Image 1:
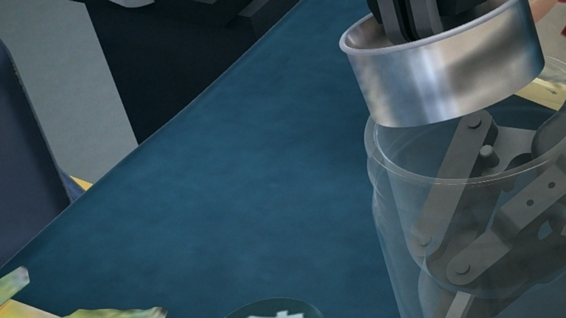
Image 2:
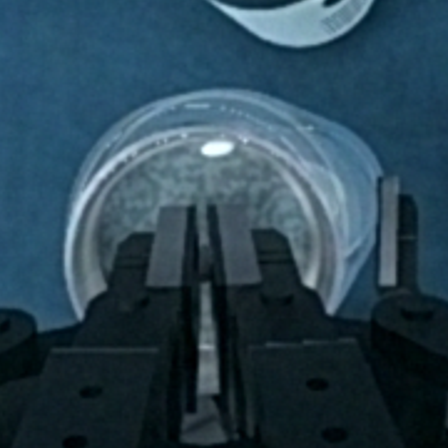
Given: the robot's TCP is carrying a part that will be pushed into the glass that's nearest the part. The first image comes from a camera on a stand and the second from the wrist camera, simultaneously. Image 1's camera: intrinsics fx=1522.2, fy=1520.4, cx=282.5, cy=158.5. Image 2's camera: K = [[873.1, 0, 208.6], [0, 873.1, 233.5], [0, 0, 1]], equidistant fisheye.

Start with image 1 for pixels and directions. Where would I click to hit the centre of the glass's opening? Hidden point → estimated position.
[476, 114]
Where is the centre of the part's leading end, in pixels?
[457, 88]
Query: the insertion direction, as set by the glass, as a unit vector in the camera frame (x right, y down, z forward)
[0.25, 0.79, 0.57]
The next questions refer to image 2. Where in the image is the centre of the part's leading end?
[203, 236]
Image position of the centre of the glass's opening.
[196, 237]
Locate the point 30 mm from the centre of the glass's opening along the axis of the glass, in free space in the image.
[154, 251]
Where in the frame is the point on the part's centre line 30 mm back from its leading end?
[204, 279]
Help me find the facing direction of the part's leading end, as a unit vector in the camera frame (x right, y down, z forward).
[-0.01, -0.24, 0.97]
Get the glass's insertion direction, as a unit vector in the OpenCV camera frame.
[0.24, -0.08, 0.97]
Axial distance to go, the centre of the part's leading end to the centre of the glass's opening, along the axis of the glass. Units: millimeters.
8.4 mm
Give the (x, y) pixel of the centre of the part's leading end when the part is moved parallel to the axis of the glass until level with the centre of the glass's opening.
[213, 233]
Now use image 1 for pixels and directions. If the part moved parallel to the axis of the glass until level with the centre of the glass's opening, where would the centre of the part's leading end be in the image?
[462, 113]
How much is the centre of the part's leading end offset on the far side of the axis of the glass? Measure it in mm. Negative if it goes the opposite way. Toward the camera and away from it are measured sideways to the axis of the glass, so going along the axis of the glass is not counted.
1.6
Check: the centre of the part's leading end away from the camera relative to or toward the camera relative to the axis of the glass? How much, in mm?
away, 1.6 mm
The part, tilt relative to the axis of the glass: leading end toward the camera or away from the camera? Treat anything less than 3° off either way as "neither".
toward
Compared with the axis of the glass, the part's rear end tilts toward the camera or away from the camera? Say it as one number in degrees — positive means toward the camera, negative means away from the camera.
-16
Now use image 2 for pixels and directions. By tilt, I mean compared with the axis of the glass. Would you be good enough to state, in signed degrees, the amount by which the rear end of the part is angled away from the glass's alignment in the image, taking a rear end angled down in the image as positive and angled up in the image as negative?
+13°
